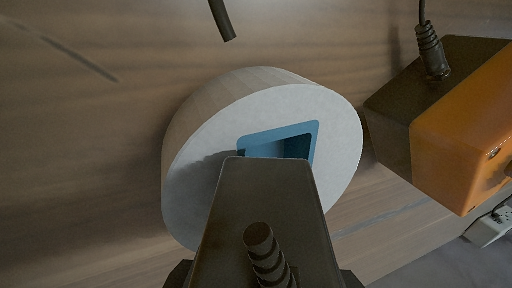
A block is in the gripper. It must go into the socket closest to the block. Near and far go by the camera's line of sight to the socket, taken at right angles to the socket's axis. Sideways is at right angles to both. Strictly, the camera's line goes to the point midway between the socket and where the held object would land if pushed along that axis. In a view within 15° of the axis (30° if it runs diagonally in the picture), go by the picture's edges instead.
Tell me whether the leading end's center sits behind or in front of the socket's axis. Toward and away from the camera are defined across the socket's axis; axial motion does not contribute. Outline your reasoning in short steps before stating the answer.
Leading end at (264, 207), socket at (277, 190)
Gap along the axis ≈ 9.2 mm
Pushed straight in, it lands at (256, 192)
Its miss has a component of 9.7 px toward the viewer
Scale that way ≈ 1.35 px/mm
Offset = 9.7 / 1.35 = 7.2 mm
Final answer: in front
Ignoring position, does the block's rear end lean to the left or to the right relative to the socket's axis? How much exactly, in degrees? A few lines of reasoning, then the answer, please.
Leading end at (264, 207)
20 mm back along its center line: (263, 257)
If it were straight, that would be at (288, 252)
The difference has a component of 23.7 px to the left
At about 2.99 px/mm, that's 23.7 / 2.99 = 7.9 mm
Its rear end leans asin(7.9 / 20) = 23° that way, so its leading end points to the right
Final answer: 23° left
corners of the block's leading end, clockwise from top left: (224, 153), (309, 156), (291, 244), (234, 242)
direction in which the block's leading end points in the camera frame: [0.05, -0.57, 0.82]
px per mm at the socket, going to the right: 2.1
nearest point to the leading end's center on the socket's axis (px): (287, 204)
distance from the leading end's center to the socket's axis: 11.6 mm
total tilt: 25°
